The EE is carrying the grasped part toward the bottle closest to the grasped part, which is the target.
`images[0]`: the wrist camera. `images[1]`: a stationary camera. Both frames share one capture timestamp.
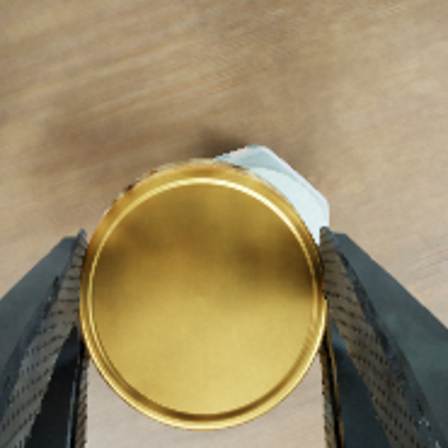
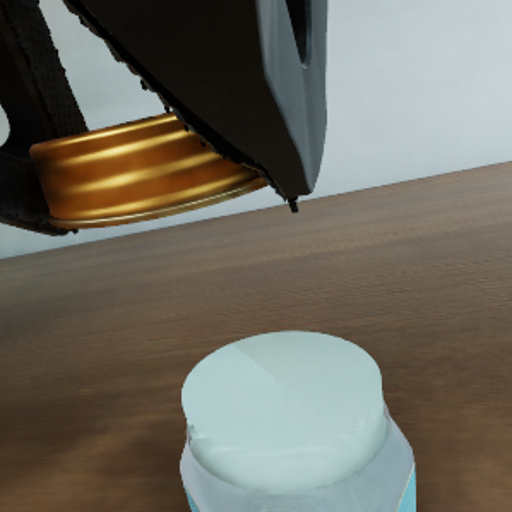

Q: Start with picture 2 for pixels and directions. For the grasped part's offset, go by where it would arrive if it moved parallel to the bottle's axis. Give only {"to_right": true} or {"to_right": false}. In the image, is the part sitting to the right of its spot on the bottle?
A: {"to_right": false}
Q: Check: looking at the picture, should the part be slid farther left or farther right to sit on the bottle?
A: Farther right
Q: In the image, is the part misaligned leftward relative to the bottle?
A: Yes
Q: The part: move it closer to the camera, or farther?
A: Closer
